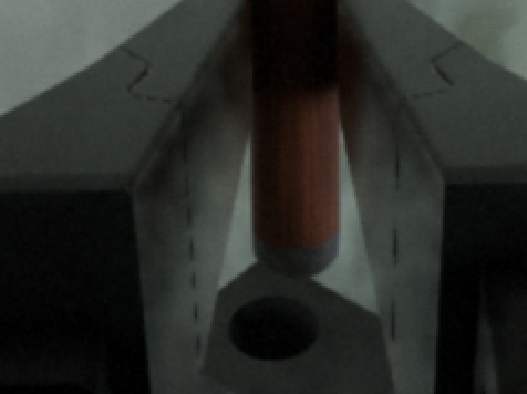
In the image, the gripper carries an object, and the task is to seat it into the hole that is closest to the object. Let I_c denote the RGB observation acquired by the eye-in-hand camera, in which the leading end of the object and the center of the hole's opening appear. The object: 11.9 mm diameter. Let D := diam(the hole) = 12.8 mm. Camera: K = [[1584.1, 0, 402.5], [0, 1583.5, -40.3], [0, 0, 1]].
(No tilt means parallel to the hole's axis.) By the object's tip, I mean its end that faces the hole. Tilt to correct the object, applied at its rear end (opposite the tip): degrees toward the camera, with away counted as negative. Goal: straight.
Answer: 3°

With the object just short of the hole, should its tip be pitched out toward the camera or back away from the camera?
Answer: Back away from the camera

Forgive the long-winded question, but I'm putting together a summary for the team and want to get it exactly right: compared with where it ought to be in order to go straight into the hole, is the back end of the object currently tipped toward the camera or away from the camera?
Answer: Away

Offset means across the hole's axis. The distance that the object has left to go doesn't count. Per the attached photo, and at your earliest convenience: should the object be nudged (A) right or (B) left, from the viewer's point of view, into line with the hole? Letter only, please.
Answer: B
